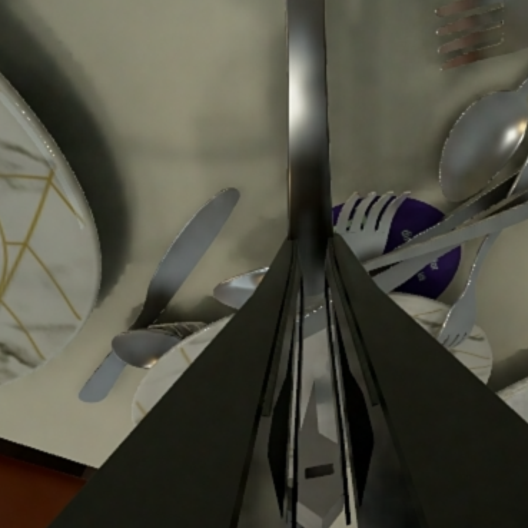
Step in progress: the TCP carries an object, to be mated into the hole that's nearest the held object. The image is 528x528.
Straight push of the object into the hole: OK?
Not yet. Swing the object's back end 3 degrees to the right and 5 degrees toward the bottom of the picture, pivoting on its leading end. Shift the object 6.2 mm to the right and 5.3 mm toward the bottom of the picture. Then push it straight in.
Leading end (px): [312, 292]
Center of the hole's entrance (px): [319, 471]

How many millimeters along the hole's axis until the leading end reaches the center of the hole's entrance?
Unclear from nearly end-on: probably 143 to 169 mm. A side view would help.
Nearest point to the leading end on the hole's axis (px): [329, 306]
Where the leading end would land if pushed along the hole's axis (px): [310, 458]
